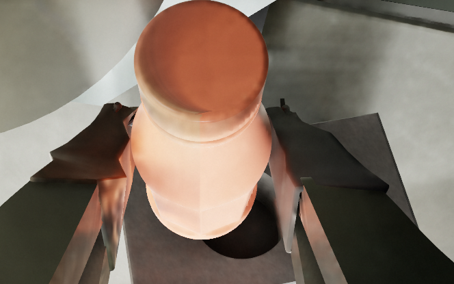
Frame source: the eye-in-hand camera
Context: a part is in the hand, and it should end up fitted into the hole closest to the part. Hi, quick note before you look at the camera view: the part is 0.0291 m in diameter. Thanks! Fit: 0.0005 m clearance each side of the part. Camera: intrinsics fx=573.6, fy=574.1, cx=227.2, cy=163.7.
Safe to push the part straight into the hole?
No. Tilt the part's rear end 7° further from the camera, pivoting on its leading end. Shift the part 11.9 mm to the right and 2.5 mm further from the camera. Then guide it straight in.
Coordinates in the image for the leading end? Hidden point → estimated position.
[201, 186]
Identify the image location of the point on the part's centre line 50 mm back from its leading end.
[200, 121]
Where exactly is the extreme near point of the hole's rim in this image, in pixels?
[235, 258]
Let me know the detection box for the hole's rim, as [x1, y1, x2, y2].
[192, 166, 289, 258]
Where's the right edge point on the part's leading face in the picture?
[255, 193]
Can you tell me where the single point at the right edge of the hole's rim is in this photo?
[289, 217]
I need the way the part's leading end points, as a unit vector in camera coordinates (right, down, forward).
[-0.04, 0.28, 0.96]
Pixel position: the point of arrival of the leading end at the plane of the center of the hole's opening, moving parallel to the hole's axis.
[201, 213]
